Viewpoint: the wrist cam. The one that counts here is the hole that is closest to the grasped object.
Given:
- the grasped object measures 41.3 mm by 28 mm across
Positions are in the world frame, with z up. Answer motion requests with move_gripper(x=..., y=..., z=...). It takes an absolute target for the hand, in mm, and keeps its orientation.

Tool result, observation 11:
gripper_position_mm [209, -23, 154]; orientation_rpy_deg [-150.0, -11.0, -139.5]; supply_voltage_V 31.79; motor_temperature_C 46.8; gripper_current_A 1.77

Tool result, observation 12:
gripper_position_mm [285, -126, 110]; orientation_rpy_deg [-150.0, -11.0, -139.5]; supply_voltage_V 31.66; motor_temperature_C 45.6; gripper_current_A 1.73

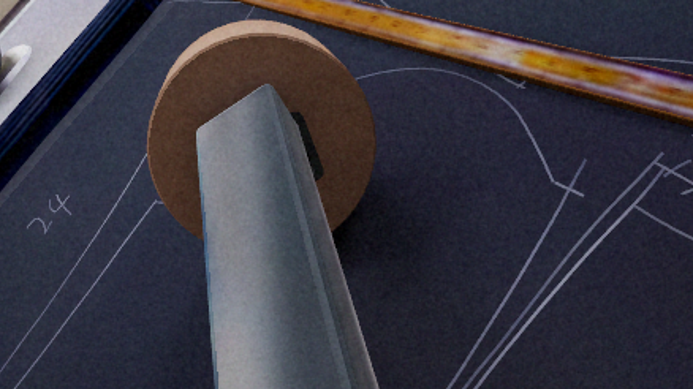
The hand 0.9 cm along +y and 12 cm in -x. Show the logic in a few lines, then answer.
Now at [285, -126, 110]
Move by [-120, 9, 0]
x: 285 - 120 = 165
y: -126 + 9 = -117
z: 110 + 0 = 110
Final answer: move_gripper(x=165, y=-117, z=110)
